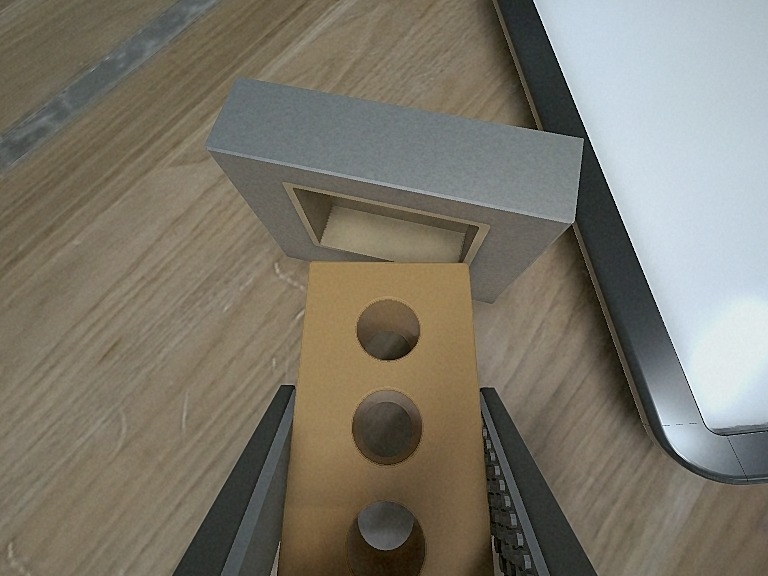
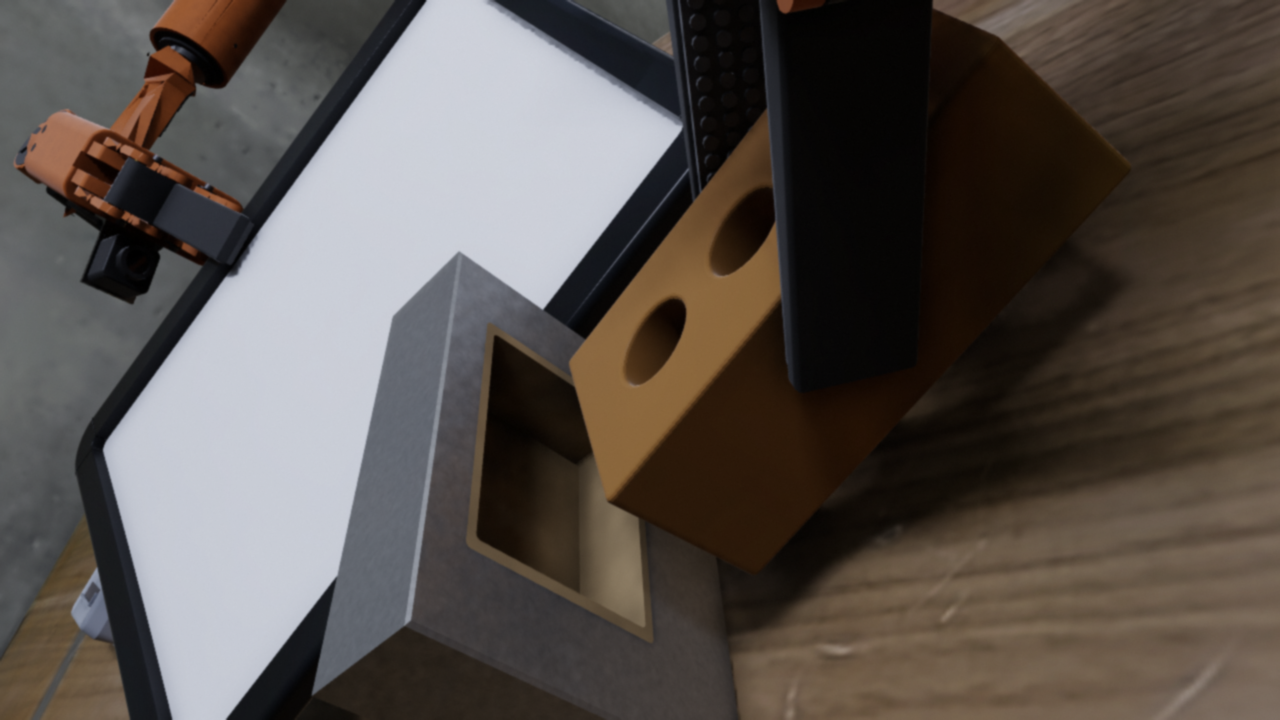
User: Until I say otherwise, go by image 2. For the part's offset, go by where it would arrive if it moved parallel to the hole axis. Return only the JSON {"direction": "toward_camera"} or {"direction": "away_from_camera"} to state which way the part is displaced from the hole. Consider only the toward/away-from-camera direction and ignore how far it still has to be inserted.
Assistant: {"direction": "away_from_camera"}
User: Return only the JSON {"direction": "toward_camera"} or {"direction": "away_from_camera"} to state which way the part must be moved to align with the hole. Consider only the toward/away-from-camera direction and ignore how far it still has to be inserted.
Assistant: {"direction": "toward_camera"}
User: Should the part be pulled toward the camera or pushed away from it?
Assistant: pulled
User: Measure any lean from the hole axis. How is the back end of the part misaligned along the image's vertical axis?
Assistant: Tilted up
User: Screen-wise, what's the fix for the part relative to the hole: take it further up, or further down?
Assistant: Take it further up on the screen.
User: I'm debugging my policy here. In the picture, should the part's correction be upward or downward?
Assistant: Upward
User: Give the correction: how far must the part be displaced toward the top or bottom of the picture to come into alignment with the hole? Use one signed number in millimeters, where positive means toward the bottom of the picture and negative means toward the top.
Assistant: -9.5 mm
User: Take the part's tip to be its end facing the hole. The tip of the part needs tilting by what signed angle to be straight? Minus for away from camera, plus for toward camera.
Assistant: -8°
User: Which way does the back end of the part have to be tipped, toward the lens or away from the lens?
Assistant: Toward the lens
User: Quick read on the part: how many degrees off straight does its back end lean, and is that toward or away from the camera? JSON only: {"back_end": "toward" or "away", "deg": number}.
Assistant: {"back_end": "away", "deg": 8}
